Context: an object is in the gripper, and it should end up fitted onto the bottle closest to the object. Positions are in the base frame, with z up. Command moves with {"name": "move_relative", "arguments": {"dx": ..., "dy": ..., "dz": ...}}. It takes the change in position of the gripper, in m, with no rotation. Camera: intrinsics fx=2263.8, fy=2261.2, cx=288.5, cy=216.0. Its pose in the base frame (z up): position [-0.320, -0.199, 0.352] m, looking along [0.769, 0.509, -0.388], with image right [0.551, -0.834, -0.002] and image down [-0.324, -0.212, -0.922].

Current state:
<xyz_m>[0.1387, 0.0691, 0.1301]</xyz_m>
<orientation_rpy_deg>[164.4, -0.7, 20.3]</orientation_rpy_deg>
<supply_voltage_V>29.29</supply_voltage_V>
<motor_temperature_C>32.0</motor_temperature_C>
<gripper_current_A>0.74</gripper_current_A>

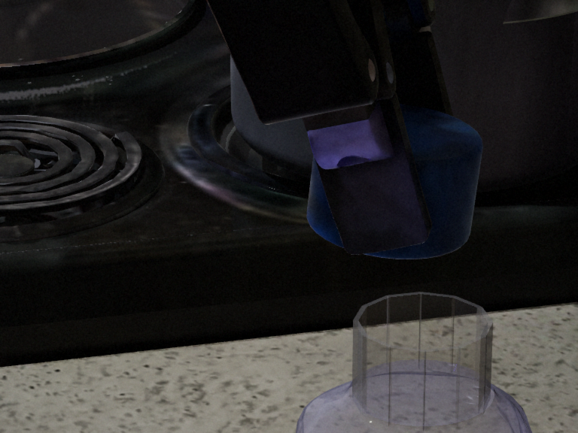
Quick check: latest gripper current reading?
0.74 A
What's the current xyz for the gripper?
[0.1387, 0.0691, 0.1301]
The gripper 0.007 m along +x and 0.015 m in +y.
{"name": "move_relative", "arguments": {"dx": 0.0070, "dy": 0.0150, "dz": 0.0000}}
